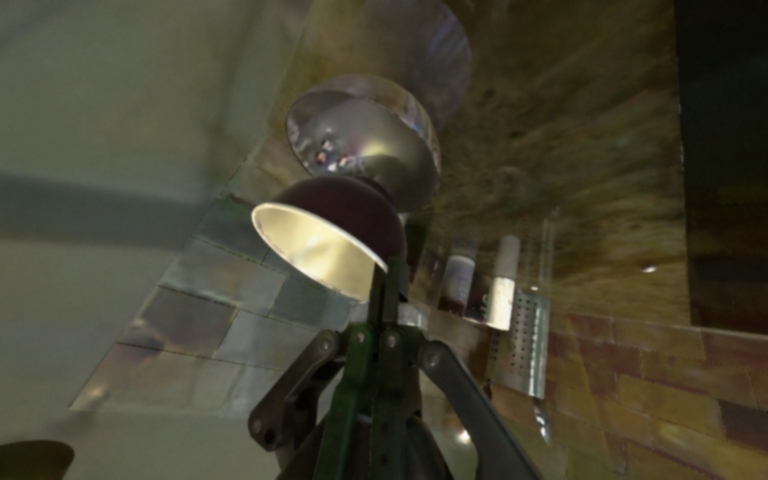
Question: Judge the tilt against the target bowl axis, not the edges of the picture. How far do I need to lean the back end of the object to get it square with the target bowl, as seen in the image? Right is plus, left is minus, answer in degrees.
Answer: 8.4°
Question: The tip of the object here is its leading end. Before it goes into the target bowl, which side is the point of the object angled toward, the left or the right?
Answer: It's angled toward the right.
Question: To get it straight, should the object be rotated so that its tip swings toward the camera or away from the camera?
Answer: Toward the camera
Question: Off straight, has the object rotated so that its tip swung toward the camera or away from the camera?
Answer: Away from the camera
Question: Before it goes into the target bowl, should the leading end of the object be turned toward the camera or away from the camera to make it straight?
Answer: toward
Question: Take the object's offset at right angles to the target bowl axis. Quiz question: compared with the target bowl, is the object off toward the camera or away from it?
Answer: Away from it
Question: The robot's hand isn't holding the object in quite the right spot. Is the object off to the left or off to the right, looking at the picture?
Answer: It's off to the right.
